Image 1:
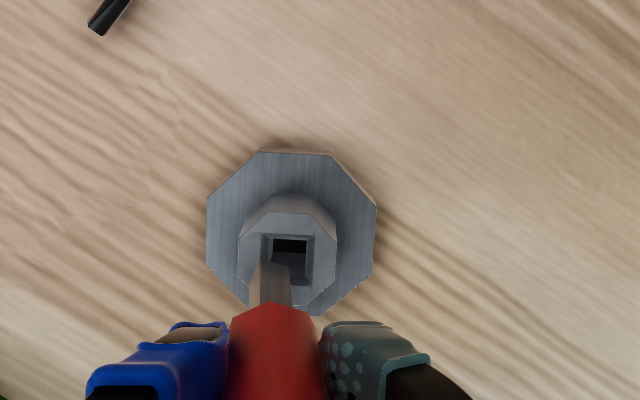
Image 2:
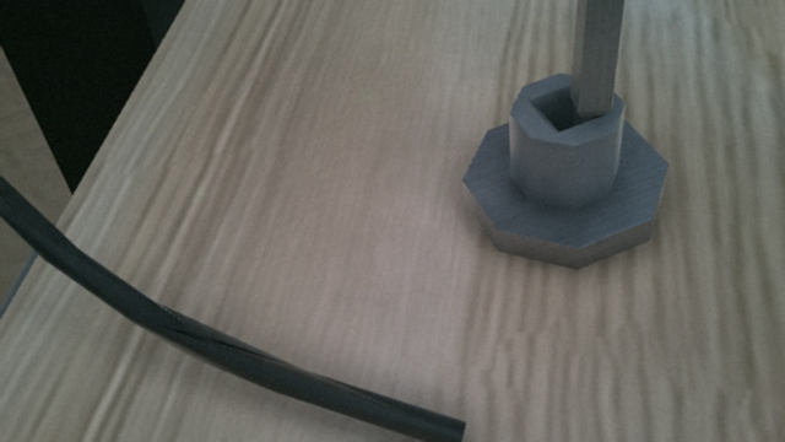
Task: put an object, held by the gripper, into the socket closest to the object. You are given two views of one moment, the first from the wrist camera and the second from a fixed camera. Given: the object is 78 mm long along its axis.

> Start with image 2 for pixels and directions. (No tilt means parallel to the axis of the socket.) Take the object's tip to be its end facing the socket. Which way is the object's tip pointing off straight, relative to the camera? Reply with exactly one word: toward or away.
toward
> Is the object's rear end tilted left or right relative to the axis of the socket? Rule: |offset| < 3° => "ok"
ok
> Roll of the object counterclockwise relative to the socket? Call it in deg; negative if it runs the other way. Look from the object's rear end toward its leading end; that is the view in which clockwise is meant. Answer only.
-17
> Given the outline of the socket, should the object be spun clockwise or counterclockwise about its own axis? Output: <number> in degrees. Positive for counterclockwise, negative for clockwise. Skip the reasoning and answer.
17
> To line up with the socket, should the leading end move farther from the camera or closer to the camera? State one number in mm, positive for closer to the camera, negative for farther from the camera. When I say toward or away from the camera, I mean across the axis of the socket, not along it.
-1.8
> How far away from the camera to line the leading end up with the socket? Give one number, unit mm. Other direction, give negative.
1.8
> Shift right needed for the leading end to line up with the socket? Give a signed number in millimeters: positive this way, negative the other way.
-5.0
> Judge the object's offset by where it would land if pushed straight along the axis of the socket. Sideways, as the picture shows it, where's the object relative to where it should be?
Too far right
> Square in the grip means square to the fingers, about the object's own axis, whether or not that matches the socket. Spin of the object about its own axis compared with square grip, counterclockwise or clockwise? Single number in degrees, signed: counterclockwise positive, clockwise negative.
-18
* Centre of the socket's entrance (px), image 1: x=286, y=259
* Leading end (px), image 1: x=268, y=272
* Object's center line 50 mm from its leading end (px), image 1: x=274, y=391
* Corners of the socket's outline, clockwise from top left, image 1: x=263, y=234, x=312, y=237, x=309, y=284, x=261, y=281
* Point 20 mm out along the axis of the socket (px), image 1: x=282, y=289
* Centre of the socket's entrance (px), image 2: x=567, y=107
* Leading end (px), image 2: x=589, y=109
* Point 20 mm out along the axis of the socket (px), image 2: x=570, y=32
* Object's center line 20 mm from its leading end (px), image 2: x=597, y=27
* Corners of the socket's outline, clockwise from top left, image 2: x=530, y=101, x=576, y=84, x=604, y=113, x=556, y=131
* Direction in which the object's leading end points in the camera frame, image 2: [0.07, 0.76, 0.64]
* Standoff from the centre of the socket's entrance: 1.0 mm
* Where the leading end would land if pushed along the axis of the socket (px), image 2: x=589, y=112
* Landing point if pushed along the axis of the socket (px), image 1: x=269, y=271
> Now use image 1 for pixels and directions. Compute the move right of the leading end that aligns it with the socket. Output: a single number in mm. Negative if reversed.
3.8
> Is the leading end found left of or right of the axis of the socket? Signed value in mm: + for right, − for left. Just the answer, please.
-3.8
